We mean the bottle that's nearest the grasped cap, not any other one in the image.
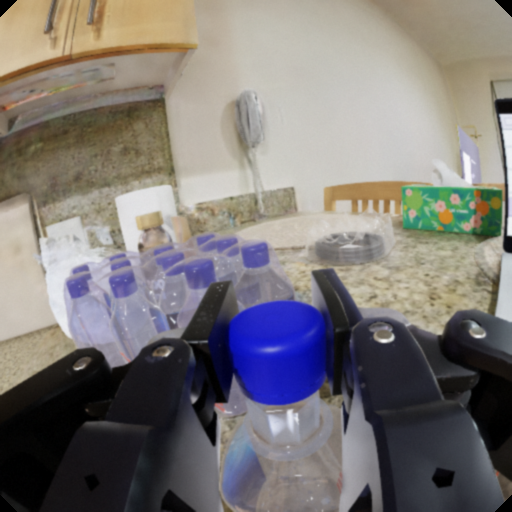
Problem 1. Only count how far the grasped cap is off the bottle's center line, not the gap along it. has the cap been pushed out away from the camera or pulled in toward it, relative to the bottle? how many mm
pushed out away from the camera, 5 mm
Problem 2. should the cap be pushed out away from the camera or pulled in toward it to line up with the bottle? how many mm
pulled in toward the camera, 5 mm
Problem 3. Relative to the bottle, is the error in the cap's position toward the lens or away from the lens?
Away from the lens
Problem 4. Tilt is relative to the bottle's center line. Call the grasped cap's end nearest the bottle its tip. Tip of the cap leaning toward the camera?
Yes
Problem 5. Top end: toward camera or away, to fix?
toward
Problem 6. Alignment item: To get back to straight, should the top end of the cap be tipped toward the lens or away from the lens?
The top end should be tipped 3° toward the lens.
